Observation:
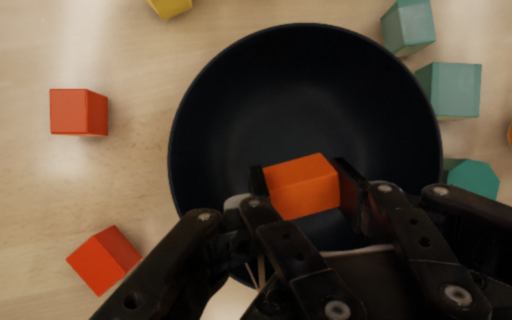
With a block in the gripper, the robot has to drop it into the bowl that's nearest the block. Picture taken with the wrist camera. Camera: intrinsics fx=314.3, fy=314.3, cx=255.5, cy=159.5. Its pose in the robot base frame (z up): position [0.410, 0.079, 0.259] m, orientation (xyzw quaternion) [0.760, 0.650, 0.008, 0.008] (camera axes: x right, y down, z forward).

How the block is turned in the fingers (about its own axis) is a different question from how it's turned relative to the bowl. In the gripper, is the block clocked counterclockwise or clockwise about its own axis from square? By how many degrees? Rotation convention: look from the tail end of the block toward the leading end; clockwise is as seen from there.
11° counterclockwise
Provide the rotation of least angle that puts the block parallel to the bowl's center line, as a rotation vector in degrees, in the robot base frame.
[3, -19, 0]
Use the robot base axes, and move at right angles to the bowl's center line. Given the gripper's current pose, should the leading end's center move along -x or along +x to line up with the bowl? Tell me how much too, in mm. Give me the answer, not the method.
5 mm -x
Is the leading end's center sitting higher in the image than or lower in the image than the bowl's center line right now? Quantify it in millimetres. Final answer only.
7 mm lower
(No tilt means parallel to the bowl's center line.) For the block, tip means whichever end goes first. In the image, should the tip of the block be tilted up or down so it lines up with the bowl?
down
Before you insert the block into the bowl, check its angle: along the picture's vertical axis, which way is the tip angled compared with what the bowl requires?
Up
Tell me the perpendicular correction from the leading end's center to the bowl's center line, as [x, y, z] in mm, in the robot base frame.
[-5.5, 12.2, 0.0]
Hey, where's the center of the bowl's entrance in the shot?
(305, 162)
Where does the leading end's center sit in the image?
(290, 176)
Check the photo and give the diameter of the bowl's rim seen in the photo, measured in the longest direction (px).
270
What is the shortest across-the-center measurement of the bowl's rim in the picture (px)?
267
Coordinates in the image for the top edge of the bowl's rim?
(305, 25)
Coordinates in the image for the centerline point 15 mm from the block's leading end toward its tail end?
(296, 187)
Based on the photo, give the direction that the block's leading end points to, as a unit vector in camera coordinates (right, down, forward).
[-0.10, -0.33, 0.94]
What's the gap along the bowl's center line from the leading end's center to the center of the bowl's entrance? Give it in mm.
Hard to tell when looking along the axis: about 5 to 25 mm. A look from the side would settle it.
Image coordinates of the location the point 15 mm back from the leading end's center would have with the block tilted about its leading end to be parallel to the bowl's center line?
(294, 178)
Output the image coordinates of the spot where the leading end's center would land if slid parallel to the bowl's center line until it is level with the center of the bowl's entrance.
(287, 174)
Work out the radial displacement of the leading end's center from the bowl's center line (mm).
13
